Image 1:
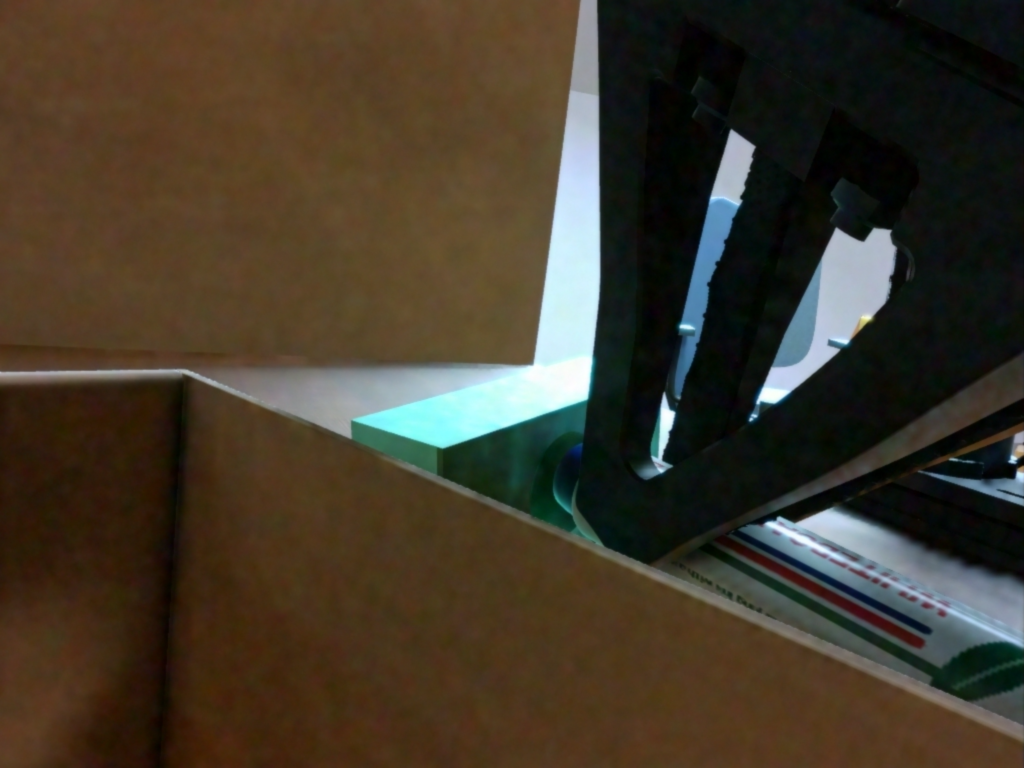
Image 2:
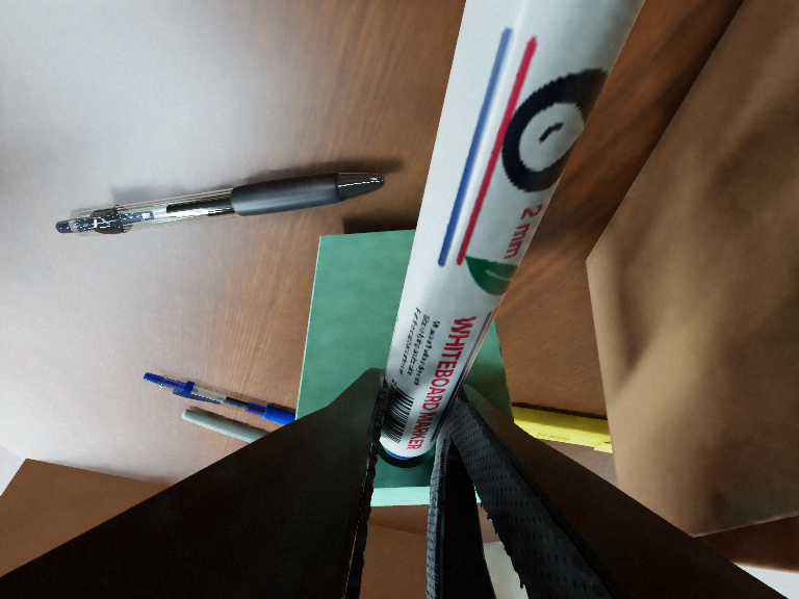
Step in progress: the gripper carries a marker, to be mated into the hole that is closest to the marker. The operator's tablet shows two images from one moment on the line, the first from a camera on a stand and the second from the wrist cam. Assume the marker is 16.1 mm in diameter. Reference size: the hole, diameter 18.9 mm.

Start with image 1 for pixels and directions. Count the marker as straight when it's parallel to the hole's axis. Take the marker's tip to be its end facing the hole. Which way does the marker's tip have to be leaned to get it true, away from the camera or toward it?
Toward
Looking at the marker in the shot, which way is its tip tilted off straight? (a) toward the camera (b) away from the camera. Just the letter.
b
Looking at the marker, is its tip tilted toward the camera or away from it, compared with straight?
away
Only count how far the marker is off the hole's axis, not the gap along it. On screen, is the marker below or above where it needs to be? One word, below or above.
above
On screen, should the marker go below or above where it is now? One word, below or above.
below
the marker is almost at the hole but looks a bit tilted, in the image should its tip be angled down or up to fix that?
its tip should be angled down.
